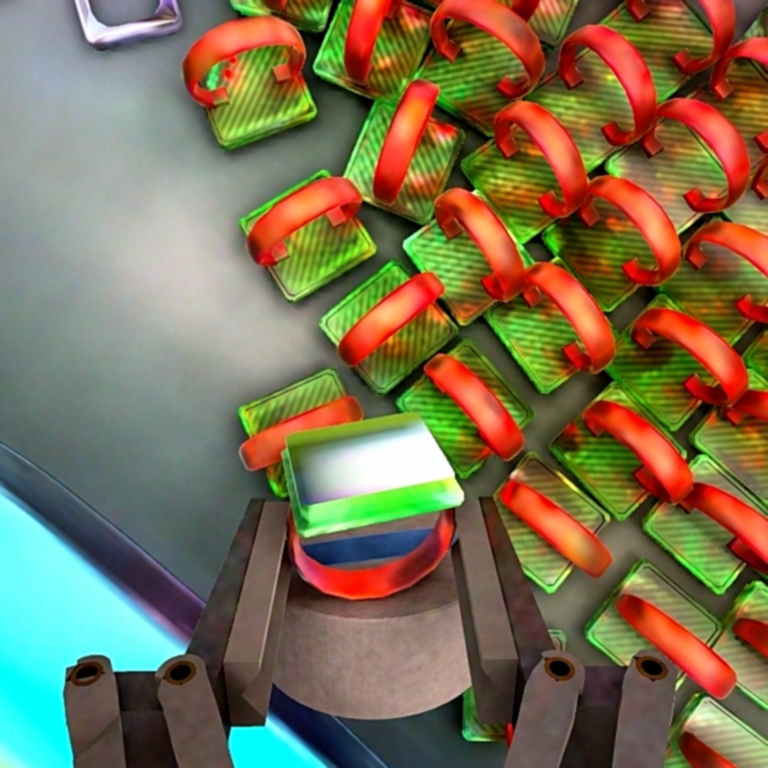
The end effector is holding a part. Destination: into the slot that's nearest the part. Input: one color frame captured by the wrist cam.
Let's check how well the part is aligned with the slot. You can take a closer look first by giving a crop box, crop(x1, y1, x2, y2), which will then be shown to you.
crop(250, 438, 580, 768)
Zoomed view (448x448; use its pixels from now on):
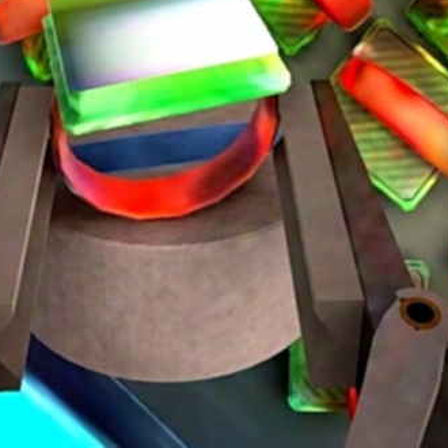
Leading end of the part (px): (173, 202)
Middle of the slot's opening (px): (168, 147)
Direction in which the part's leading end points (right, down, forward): [0.07, 0.90, 0.44]
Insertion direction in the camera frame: [0.01, 0.96, 0.29]
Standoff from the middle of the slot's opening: 1 mm
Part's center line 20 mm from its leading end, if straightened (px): (172, 122)
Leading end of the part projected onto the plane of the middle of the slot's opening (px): (173, 206)

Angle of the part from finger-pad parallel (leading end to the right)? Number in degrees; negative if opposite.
+4

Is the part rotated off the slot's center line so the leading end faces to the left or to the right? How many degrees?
4° right

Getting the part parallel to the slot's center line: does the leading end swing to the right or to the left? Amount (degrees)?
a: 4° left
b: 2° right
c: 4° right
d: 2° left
a

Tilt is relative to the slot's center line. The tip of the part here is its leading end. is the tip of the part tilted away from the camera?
yes

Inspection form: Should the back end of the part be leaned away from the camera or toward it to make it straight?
The back end should be leaned 9° away from the camera.

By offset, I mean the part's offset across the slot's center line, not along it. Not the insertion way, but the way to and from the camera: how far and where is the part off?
26 mm too close to the camera

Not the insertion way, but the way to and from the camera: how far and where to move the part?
26 mm farther from the camera
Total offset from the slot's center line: 26 mm
